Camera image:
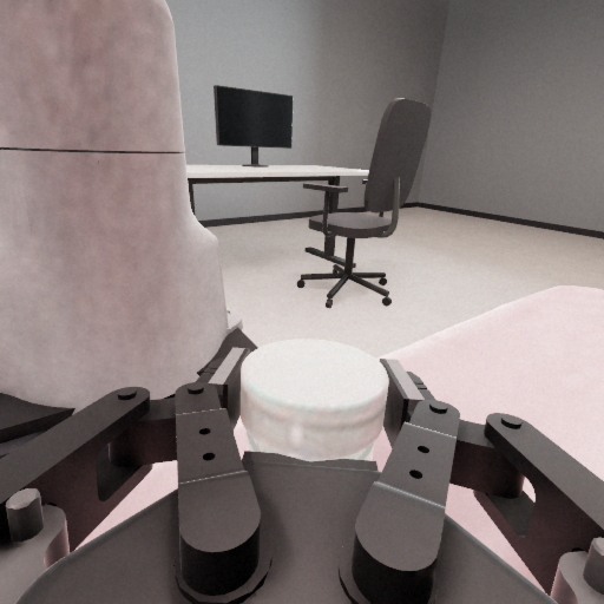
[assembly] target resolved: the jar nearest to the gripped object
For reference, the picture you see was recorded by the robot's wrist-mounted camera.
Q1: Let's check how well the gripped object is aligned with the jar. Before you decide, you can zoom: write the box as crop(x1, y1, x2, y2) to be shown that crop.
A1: crop(230, 340, 450, 560)
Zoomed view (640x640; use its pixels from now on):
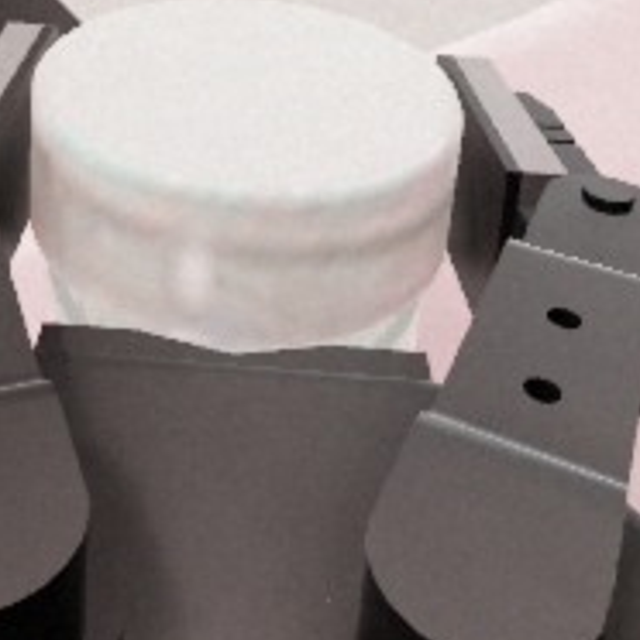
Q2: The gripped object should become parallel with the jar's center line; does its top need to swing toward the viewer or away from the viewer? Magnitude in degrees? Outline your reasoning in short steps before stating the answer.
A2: Bottom at [237, 207]
20 mm back along its center line: [247, 73]
If it were straight, that would be at [244, 83]
The difference has a component of 10.8 px away from the viewer
At about 4.3 px/mm, that's 10.8 / 4.3 = 2.5 mm
Its top leans asin(2.5 / 20) = 7° that way, so its bottom points toward the viewer
Answer: 7° toward
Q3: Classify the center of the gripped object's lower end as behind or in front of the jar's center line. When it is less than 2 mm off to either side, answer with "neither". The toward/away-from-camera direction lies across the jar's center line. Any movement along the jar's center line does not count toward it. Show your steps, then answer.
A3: Bottom at [237, 207], jar at [235, 242]
Gap along the axis ≈ 5.5 mm
Pushed straight on, it lands at [235, 238]
Its miss has a component of 3.9 px away from the viewer
Scale that way ≈ 5.08 px/mm
Offset = 3.9 / 5.08 = 0.8 mm
Answer: neither
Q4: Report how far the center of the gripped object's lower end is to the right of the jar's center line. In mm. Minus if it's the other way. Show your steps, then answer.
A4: Bottom at [237, 207], jar at [235, 242]
Gap along the axis ≈ 5.5 mm
Pushed straight on, it lands at [235, 238]
Its miss has a component of 0.3 px to the left
Scale that way ≈ 7.28 px/mm
Offset = 0.3 / 7.28 = 0.0 mm
Answer: 0.0
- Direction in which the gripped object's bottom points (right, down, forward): [-0.06, 0.96, 0.28]
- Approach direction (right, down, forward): [-0.04, 0.92, 0.39]
